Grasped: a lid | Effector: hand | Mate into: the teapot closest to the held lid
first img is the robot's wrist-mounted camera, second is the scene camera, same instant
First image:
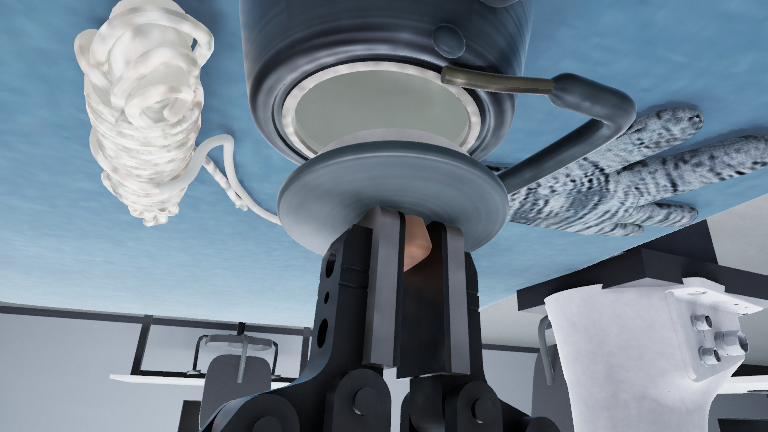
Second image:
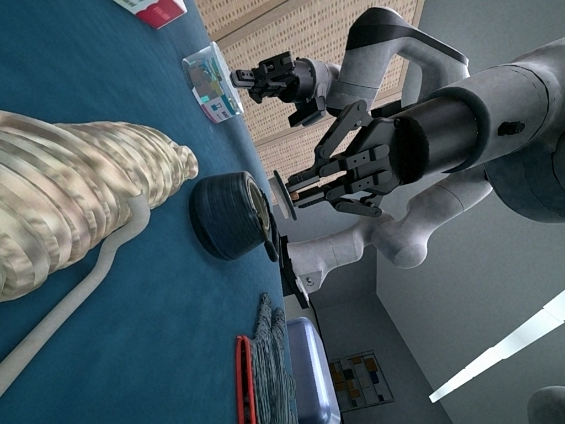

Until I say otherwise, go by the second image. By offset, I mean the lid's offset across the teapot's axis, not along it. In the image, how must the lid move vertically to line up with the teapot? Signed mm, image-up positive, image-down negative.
+1 mm
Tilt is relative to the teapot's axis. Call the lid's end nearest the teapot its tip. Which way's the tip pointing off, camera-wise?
Toward the camera.
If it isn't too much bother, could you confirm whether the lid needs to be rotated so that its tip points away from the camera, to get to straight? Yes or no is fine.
Yes
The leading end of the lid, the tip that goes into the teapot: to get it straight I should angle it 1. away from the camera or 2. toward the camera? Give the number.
1
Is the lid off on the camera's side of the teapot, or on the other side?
the other side
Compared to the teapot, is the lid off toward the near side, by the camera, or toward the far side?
Toward the far side, 4 mm.
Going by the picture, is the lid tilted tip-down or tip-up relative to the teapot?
tip-down
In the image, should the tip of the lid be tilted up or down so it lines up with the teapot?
up
